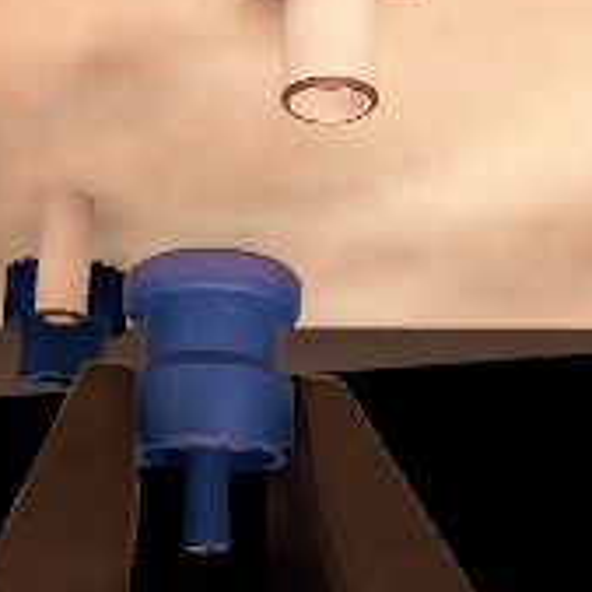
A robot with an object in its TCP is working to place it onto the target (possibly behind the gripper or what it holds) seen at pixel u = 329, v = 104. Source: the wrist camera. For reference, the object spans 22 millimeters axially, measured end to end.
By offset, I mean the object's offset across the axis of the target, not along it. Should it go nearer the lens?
No
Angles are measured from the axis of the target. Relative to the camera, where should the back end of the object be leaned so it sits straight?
Away from the camera
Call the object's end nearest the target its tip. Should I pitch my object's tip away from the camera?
No.
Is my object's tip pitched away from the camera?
Yes.
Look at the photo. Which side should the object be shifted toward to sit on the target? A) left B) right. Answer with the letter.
B
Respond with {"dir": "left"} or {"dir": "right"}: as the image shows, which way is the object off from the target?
{"dir": "left"}
